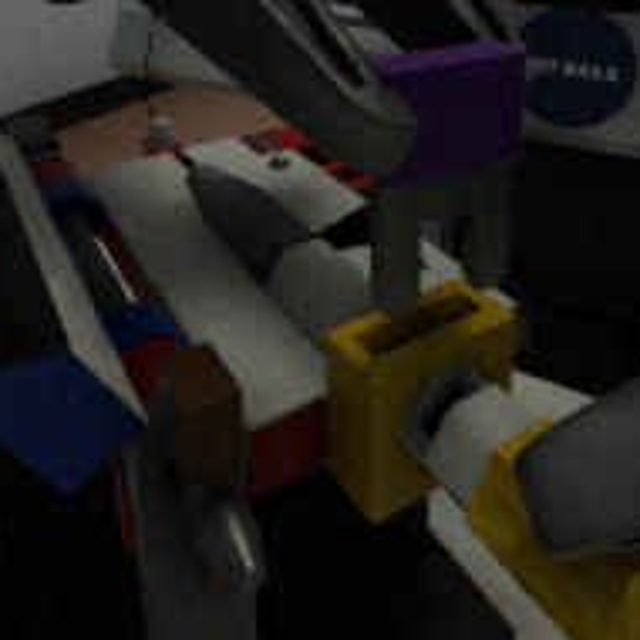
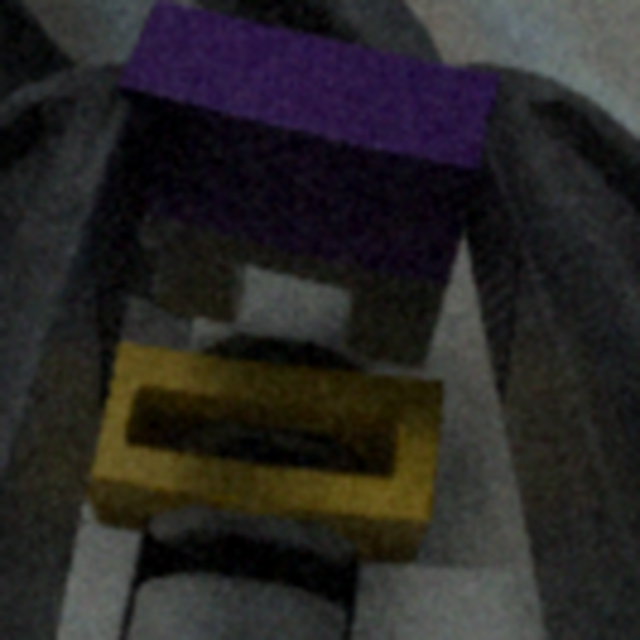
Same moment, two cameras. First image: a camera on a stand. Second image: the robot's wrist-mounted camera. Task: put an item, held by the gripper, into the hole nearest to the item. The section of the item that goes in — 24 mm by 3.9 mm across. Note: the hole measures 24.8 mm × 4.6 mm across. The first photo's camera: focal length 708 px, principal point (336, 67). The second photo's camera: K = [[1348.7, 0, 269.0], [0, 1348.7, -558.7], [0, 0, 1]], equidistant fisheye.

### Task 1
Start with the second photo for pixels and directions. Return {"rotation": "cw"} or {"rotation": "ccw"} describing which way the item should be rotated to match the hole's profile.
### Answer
{"rotation": "ccw"}
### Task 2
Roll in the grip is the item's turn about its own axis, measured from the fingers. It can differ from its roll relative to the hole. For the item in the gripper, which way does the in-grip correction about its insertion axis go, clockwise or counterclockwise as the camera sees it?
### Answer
counterclockwise
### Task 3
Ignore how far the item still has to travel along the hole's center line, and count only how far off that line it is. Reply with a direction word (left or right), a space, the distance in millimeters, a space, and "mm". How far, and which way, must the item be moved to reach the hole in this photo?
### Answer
left 2.5 mm
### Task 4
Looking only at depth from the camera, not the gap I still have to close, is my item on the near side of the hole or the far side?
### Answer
It's on the far side.
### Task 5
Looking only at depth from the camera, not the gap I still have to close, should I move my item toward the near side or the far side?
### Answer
Toward the near side.
